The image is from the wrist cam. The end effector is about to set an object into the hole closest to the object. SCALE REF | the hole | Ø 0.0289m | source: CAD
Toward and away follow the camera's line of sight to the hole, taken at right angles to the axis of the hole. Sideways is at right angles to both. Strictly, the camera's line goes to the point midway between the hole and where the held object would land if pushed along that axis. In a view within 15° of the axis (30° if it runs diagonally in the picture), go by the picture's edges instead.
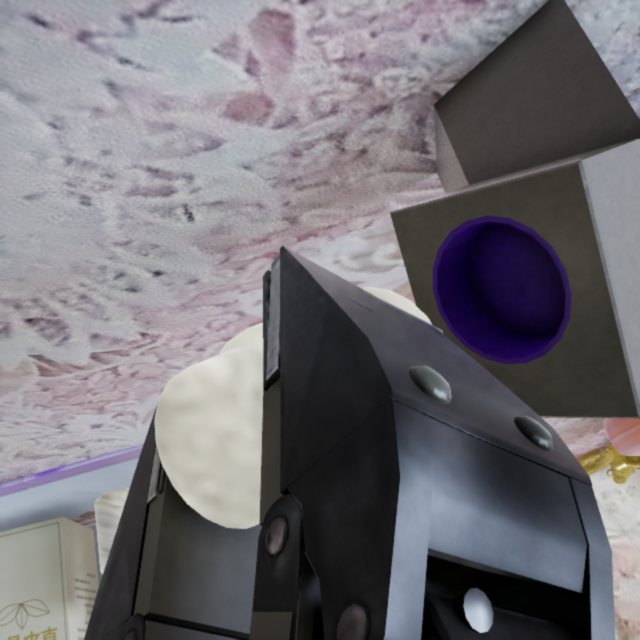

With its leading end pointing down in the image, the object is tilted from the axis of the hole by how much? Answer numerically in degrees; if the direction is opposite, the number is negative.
0
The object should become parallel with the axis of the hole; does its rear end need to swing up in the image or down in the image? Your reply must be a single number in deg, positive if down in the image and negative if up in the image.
0
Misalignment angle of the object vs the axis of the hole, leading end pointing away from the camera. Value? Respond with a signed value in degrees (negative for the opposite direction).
11
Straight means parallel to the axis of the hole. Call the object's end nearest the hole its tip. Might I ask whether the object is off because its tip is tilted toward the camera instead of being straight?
No
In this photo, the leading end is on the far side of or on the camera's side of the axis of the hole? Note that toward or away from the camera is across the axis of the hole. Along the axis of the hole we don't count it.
Far side
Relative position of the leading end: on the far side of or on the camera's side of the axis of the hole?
Far side
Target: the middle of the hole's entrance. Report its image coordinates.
(496, 292)
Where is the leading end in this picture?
(381, 357)
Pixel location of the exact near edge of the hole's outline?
(554, 259)
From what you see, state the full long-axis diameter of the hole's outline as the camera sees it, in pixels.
143 px
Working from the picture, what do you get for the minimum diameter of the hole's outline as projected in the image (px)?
121 px
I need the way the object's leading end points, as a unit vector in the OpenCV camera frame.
[0.56, -0.23, 0.79]
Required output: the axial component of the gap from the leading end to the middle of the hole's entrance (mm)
34.8 mm
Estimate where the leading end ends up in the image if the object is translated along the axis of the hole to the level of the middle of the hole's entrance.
(484, 299)
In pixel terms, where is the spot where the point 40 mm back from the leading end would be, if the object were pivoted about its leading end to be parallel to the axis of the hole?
(201, 458)
